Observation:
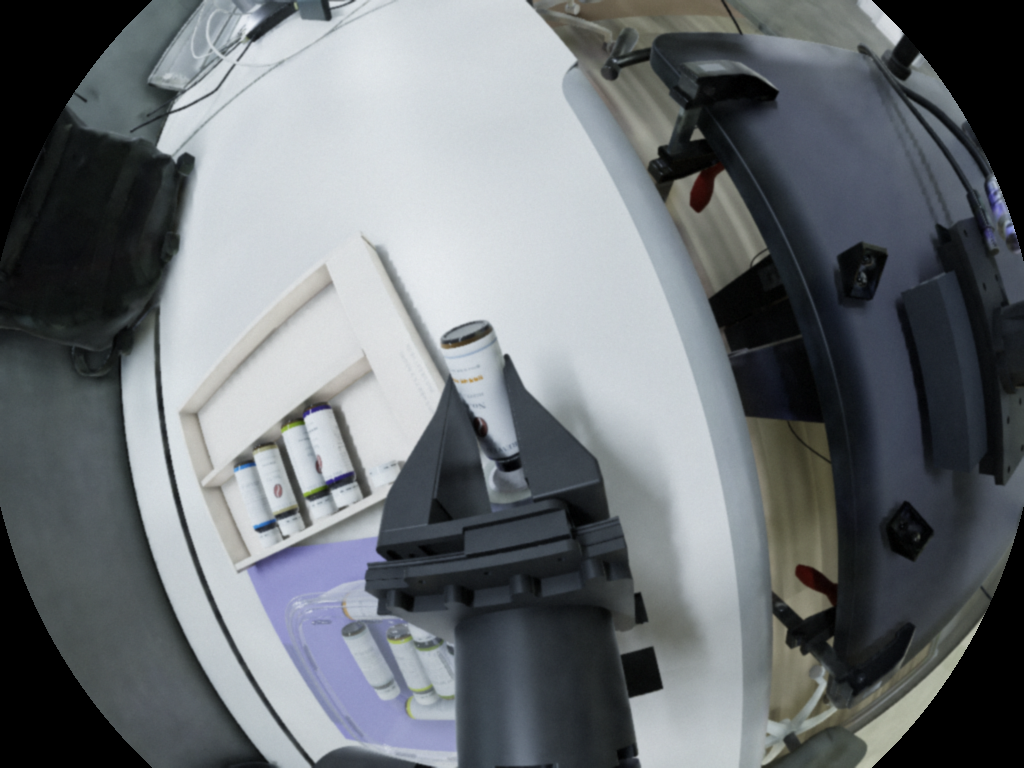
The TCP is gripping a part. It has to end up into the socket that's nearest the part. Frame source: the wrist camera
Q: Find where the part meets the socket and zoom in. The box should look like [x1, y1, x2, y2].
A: [320, 280, 610, 570]
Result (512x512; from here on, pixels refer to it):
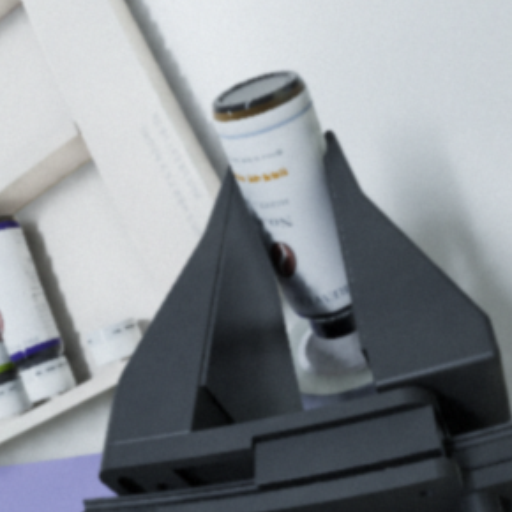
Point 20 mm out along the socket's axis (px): [322, 283]
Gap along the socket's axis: 10.1 mm
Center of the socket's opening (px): [350, 334]
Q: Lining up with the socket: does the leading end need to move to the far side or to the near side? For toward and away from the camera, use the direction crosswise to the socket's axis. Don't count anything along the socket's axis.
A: Far side
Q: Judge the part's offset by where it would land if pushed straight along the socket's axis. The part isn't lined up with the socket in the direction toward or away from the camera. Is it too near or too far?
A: Too near
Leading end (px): [339, 318]
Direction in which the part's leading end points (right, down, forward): [0.29, 0.86, 0.41]
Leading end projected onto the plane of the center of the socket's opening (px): [353, 343]
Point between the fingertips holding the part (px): [290, 162]
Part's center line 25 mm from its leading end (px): [312, 245]
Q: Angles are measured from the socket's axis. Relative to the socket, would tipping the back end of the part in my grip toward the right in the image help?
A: No
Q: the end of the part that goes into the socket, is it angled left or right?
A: left
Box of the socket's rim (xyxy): [305, 302, 397, 370]
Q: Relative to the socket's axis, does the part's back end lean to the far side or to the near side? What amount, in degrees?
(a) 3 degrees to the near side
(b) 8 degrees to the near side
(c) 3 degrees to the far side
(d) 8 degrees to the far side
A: a
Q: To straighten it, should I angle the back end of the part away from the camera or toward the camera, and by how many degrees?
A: Away from the camera, 3 degrees
